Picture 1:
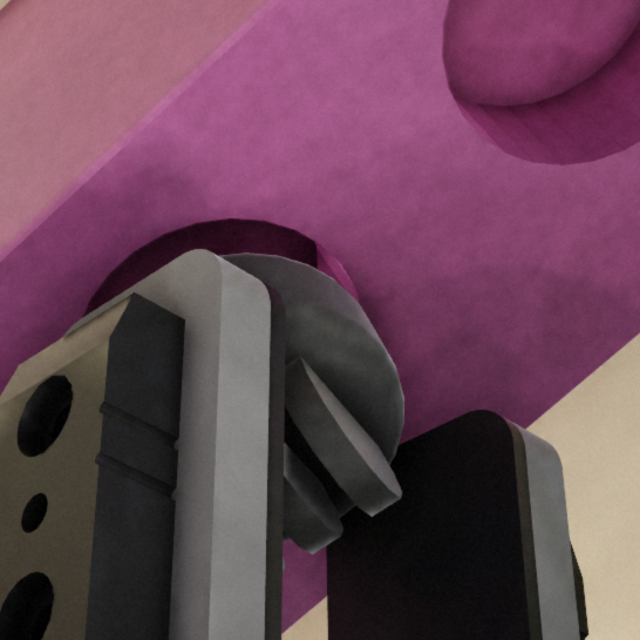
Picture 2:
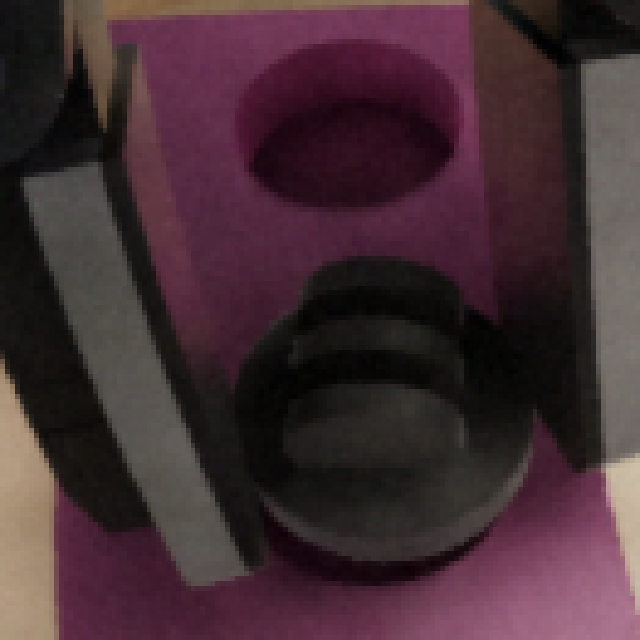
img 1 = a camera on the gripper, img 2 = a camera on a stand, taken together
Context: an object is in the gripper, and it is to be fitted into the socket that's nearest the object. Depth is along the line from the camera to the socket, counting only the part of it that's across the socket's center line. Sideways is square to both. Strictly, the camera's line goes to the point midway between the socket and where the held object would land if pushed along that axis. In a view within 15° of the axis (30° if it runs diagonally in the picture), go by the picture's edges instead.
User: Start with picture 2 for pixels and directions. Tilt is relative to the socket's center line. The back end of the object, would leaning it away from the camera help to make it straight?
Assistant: No
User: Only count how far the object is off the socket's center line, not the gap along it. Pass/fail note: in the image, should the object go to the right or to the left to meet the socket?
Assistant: To the left
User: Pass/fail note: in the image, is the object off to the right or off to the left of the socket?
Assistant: Off to the right
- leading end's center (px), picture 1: (234, 373)
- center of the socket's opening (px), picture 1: (222, 349)
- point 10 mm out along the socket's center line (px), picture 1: (257, 411)
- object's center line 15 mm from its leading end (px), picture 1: (282, 481)
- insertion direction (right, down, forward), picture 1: [-0.29, -0.55, 0.79]
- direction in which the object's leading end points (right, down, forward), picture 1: [-0.25, -0.58, 0.78]
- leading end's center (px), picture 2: (387, 438)
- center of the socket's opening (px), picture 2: (371, 457)
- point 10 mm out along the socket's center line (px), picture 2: (363, 422)
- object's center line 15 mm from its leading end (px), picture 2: (375, 366)
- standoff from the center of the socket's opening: 0.6 cm
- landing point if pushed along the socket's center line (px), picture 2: (391, 460)
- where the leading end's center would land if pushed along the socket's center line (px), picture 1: (212, 335)
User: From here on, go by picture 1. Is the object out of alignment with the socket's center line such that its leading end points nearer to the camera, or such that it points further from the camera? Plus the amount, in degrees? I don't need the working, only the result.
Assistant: 1 degree nearer
